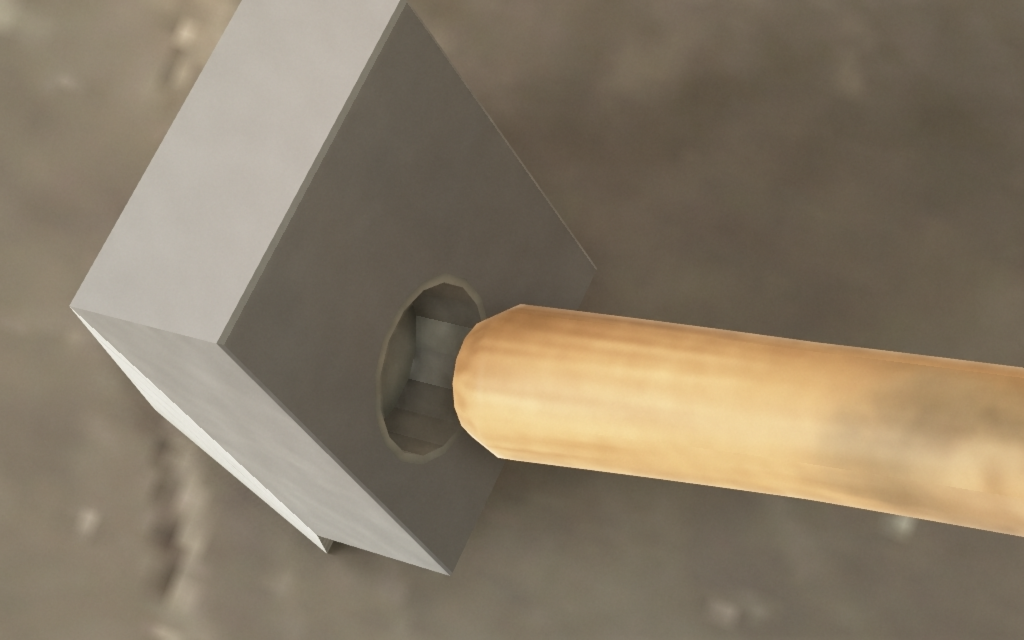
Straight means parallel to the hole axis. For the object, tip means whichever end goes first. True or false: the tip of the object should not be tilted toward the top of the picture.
False
